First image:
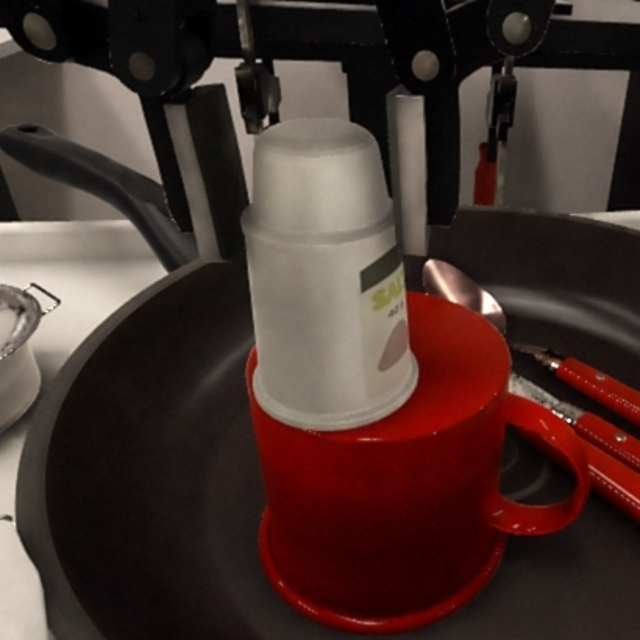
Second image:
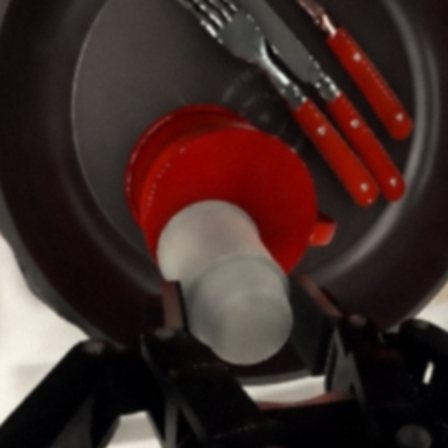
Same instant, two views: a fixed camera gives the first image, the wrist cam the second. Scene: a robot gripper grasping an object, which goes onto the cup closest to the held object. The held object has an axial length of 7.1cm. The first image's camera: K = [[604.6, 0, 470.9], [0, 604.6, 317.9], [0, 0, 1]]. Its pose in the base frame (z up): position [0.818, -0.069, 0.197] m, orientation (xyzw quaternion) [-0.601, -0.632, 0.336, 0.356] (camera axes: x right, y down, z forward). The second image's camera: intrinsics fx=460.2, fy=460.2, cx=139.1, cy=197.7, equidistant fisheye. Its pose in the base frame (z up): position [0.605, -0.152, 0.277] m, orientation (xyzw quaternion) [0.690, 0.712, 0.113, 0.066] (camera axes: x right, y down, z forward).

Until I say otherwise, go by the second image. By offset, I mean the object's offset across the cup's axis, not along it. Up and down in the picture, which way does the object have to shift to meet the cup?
Up

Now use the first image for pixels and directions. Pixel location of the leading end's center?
(337, 376)

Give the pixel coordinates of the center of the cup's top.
(382, 351)

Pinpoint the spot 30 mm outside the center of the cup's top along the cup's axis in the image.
(379, 265)

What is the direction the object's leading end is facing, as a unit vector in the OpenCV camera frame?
[-0.04, 0.85, 0.53]

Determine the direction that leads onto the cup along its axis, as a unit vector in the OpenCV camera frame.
[-0.05, 0.85, 0.52]

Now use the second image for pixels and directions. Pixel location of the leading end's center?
(209, 250)

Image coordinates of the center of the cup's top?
(235, 219)

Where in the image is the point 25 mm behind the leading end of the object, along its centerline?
(221, 273)

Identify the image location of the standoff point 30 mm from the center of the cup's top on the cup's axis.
(255, 242)

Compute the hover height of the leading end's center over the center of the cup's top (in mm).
0

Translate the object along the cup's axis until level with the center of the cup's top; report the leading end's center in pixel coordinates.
(208, 249)

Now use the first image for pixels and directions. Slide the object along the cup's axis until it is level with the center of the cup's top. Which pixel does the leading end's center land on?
(337, 377)

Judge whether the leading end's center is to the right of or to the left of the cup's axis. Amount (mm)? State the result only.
14 mm left
